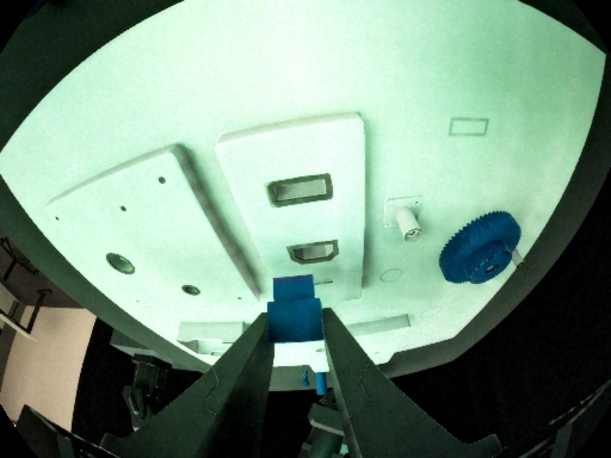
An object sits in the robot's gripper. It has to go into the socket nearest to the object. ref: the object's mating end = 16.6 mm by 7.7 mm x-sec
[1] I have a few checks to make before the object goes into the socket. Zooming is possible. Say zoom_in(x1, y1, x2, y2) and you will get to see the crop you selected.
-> zoom_in(210, 220, 390, 400)
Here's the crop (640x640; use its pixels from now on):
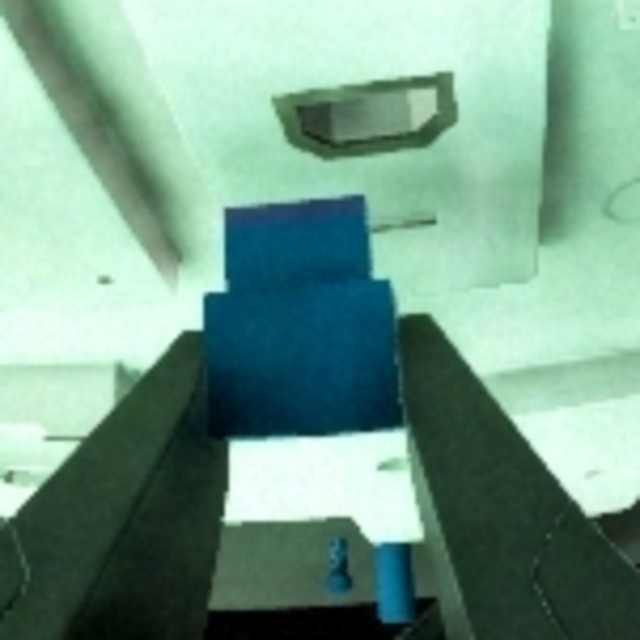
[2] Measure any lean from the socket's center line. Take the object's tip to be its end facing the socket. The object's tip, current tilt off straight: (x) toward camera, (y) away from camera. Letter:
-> x
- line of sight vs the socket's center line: 51.3°
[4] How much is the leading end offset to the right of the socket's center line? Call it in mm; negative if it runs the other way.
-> -9.3
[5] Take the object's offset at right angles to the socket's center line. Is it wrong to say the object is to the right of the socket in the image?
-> Yes
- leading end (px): (298, 210)
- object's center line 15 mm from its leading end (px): (305, 334)
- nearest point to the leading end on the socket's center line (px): (376, 222)
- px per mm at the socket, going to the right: 7.5
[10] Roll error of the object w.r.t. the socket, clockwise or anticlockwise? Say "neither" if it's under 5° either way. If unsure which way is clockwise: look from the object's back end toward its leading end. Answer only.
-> neither
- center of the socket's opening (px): (367, 120)
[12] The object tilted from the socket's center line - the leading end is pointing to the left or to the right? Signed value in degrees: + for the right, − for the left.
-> -1.0
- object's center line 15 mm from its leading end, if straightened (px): (301, 324)
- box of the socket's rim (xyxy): [297, 92, 434, 145]
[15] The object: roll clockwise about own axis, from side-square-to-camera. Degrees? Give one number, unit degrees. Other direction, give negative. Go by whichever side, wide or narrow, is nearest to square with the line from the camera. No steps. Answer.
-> -8.7
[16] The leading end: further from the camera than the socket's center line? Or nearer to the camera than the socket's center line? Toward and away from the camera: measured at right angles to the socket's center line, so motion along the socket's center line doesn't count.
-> nearer
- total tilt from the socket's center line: 15.9°
